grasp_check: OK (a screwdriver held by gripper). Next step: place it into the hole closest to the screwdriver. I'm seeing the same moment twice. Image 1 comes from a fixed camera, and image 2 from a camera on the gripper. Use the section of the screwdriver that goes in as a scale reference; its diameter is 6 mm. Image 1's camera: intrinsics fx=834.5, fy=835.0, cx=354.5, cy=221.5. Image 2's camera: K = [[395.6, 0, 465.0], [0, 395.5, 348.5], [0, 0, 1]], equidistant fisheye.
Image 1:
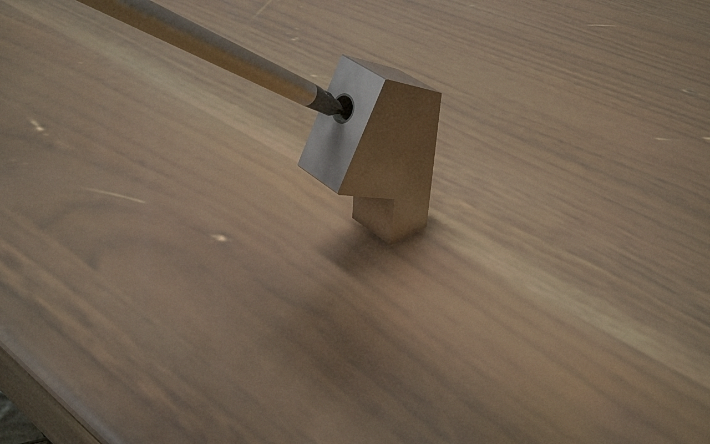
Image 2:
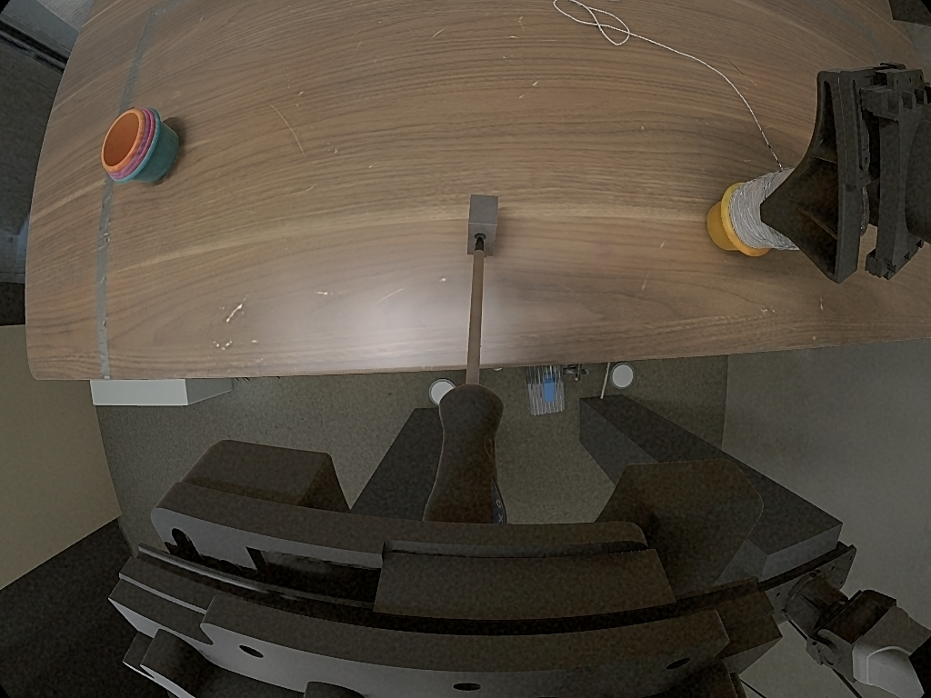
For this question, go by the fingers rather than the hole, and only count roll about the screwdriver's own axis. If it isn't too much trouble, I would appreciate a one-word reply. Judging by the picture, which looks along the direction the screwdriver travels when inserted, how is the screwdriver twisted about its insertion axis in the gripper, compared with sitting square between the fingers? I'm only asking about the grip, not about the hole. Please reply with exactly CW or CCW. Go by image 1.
CW
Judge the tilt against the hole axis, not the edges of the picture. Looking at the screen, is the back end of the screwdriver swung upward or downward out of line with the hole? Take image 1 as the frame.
upward
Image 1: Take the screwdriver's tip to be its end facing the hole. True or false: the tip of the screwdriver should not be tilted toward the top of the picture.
False
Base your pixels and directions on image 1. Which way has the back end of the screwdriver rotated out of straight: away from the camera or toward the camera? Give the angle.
Toward the camera, 3°
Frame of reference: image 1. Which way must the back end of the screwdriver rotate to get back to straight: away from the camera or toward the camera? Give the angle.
Away from the camera, 3°
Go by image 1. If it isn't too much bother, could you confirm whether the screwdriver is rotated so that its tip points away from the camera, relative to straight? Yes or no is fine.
Yes
